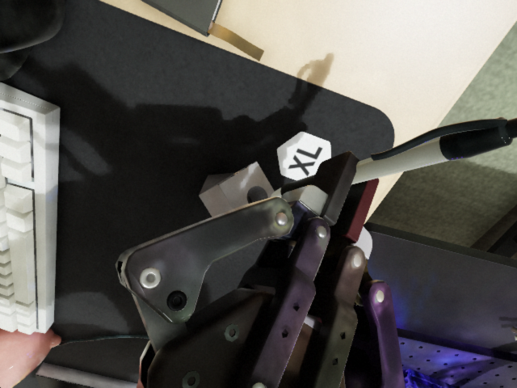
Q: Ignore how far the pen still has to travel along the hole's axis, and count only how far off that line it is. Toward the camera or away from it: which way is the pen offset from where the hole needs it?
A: Away
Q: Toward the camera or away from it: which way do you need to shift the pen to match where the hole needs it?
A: Toward
